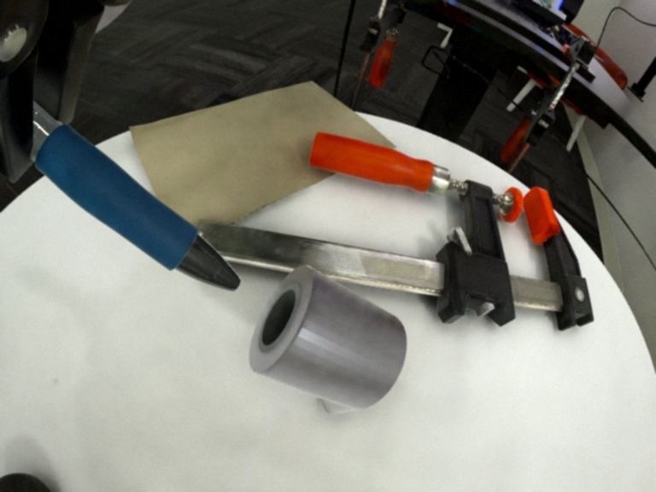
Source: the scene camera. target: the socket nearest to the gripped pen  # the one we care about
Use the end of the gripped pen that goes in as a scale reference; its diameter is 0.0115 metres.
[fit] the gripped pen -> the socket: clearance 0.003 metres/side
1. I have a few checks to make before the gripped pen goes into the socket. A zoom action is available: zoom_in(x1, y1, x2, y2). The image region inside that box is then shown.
zoom_in(100, 120, 410, 430)
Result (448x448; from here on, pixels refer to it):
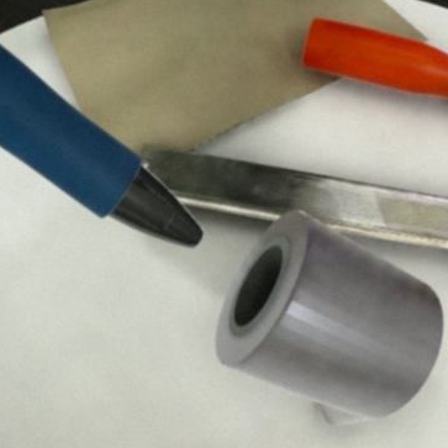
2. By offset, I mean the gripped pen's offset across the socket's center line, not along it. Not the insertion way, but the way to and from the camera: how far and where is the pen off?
7.5 mm too close to the camera
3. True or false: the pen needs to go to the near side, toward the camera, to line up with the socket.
False
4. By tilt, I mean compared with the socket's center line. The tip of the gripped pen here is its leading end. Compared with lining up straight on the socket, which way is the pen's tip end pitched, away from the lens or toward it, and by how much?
Away from the lens, 12°
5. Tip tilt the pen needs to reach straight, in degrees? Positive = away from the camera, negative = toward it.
-12°
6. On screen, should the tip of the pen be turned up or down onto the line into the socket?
up
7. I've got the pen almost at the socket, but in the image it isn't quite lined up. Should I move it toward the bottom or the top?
bottom
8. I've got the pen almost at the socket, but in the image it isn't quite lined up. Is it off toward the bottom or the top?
top
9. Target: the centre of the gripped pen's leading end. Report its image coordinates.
(197, 239)
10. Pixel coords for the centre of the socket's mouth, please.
(257, 285)
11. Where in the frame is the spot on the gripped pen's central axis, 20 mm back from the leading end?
(98, 170)
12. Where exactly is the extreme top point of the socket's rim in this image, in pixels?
(277, 245)
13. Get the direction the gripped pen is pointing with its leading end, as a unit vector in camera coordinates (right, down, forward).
[0.65, 0.56, 0.51]
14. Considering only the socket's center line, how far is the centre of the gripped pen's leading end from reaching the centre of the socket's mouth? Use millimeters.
15.6 mm
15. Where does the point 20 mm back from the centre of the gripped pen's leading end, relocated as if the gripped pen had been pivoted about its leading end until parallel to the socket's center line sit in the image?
(93, 178)
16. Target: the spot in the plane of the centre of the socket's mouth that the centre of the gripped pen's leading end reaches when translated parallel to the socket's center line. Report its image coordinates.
(274, 281)
